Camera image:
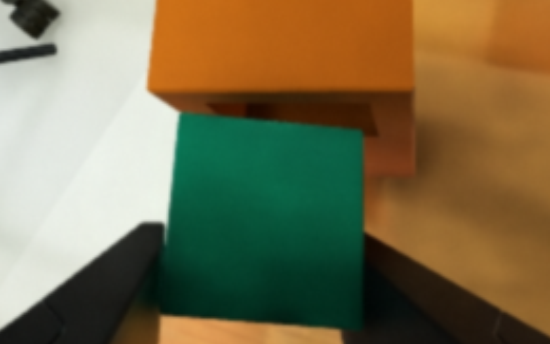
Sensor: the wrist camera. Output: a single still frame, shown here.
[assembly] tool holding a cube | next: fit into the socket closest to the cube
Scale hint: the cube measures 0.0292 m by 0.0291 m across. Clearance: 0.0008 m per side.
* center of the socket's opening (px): (297, 121)
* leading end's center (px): (258, 140)
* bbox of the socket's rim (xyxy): [203, 102, 378, 136]
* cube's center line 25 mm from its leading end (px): (250, 289)
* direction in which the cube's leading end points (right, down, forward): [0.08, -0.94, 0.33]
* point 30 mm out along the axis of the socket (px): (291, 275)
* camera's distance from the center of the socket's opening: 12.6 cm
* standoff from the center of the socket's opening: 7 mm
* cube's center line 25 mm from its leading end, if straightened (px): (250, 289)
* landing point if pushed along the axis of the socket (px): (260, 100)

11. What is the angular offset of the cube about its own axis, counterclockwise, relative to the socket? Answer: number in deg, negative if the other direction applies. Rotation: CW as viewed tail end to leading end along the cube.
-22

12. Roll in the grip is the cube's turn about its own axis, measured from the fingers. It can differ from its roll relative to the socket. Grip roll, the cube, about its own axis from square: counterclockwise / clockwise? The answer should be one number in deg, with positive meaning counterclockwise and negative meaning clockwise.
-2

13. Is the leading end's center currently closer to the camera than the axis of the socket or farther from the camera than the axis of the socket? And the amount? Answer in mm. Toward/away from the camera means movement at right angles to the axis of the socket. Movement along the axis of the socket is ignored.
closer, 16 mm

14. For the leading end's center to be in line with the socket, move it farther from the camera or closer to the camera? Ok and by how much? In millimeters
farther, 16 mm

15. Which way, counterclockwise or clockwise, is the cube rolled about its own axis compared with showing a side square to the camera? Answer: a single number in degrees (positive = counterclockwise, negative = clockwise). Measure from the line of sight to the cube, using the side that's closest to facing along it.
-8
